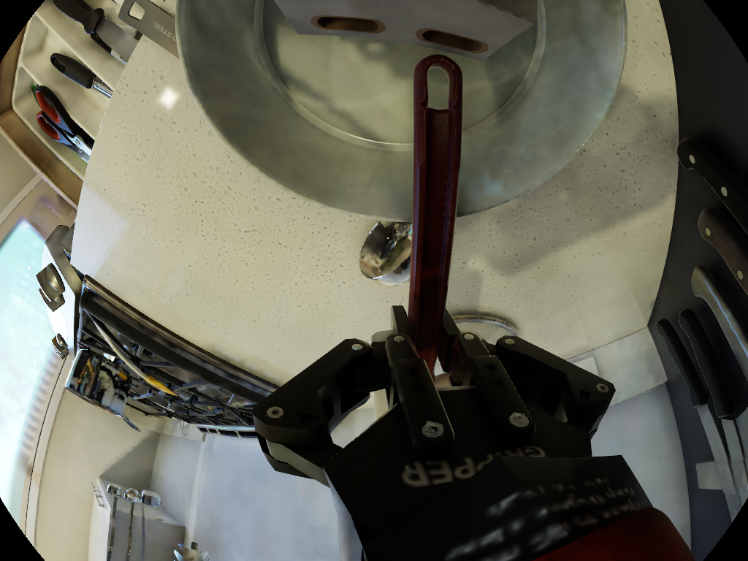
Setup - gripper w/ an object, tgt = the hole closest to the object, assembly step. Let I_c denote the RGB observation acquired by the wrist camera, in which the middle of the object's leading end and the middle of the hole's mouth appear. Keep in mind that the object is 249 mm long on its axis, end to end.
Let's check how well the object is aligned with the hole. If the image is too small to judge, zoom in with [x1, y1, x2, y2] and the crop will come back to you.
[300, 10, 520, 230]
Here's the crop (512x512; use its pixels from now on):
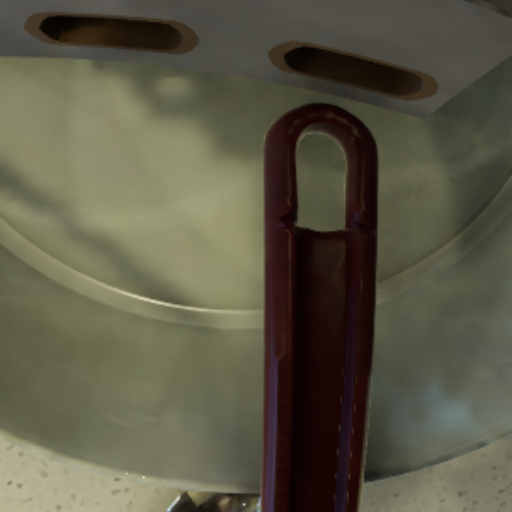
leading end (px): (321, 103)
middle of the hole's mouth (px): (354, 71)
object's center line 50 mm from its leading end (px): (317, 372)
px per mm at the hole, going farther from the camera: 2.3
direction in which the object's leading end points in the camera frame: [0.00, -0.90, -0.43]
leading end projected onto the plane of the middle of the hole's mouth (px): (323, 89)
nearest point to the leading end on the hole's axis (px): (352, 86)
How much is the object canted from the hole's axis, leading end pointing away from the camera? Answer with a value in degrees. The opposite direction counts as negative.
-3
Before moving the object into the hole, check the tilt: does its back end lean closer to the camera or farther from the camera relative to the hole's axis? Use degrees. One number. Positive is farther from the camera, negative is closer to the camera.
3
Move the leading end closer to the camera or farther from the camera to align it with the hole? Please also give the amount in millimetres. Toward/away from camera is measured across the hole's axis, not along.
closer, 11 mm
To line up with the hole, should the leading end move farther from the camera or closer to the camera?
closer
